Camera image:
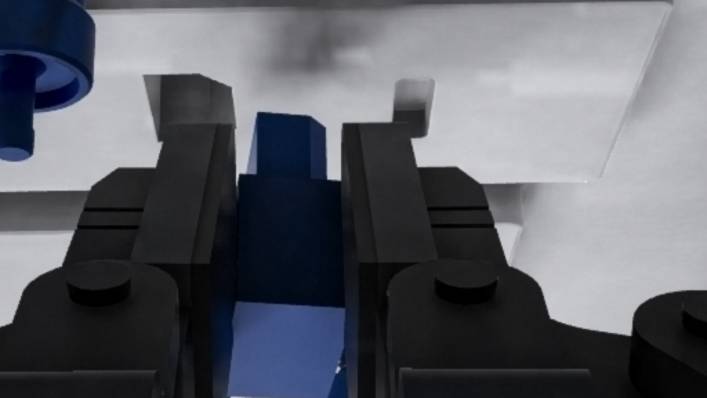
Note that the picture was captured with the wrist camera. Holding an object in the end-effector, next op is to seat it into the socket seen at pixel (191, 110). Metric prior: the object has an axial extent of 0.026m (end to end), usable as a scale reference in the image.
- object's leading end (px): [284, 156]
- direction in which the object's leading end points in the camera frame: [-0.02, -0.81, 0.59]
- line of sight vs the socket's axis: 64 deg
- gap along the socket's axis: 8.9 mm
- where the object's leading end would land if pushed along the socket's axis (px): [283, 88]
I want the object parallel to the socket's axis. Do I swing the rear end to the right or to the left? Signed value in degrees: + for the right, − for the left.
1
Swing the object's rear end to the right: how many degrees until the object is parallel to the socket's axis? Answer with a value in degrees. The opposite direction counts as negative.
1
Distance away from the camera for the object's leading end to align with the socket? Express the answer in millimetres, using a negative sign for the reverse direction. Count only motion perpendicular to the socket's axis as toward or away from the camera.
6.2
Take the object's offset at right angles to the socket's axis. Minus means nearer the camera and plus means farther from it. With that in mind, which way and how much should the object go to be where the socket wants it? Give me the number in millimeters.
+6.2 mm
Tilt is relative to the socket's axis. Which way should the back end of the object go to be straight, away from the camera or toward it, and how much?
Away from the camera, 11 degrees.
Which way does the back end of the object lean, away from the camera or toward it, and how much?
Toward the camera, 11 degrees.
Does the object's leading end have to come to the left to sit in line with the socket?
yes
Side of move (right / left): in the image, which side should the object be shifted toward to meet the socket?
Left
